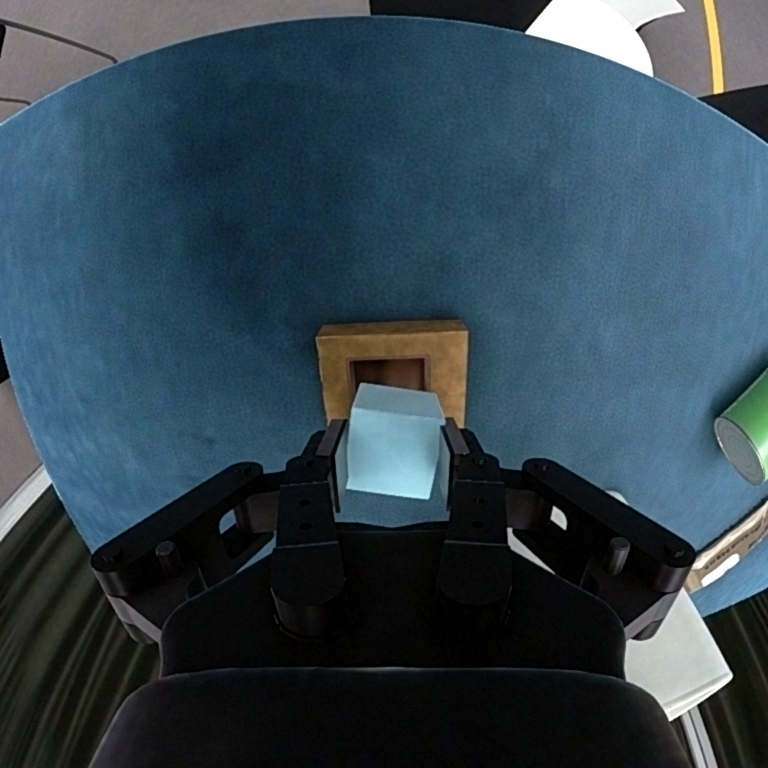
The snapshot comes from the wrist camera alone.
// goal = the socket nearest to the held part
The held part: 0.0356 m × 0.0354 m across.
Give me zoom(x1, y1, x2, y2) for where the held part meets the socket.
zoom(300, 340, 480, 520)
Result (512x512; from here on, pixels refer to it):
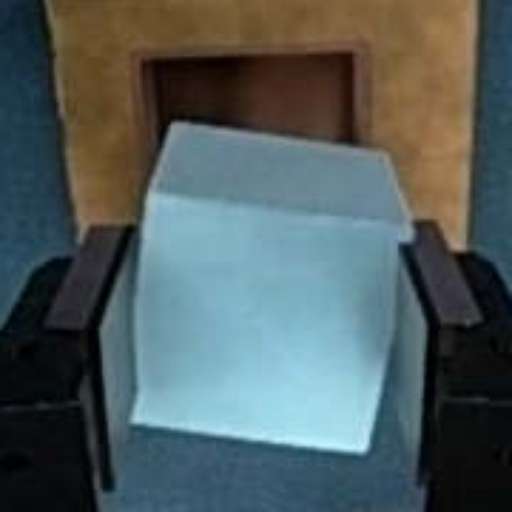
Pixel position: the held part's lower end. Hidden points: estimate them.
(264, 236)
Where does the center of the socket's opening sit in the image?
(254, 153)
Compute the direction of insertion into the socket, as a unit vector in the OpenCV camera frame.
[0.02, -0.43, 0.90]
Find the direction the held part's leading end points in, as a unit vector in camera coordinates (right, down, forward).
[0.03, -0.26, 0.97]
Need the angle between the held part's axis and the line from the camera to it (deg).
21°
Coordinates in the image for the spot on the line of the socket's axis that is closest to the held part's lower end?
(254, 193)
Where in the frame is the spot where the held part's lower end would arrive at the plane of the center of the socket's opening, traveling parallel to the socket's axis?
(264, 193)
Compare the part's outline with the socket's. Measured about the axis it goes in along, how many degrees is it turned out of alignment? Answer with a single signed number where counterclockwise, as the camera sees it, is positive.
-11 degrees
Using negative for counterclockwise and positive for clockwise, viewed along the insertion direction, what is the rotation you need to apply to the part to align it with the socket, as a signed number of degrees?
-11°
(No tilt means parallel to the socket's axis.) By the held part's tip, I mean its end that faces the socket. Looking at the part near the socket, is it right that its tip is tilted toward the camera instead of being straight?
No
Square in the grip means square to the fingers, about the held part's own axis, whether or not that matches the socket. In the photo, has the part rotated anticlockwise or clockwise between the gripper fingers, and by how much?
It has rotated 9° clockwise between the fingers.
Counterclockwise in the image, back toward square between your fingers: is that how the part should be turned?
Yes
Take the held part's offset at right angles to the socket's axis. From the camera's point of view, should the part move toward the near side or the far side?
Toward the near side.
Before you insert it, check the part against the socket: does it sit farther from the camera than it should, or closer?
Farther
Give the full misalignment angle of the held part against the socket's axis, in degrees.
11°
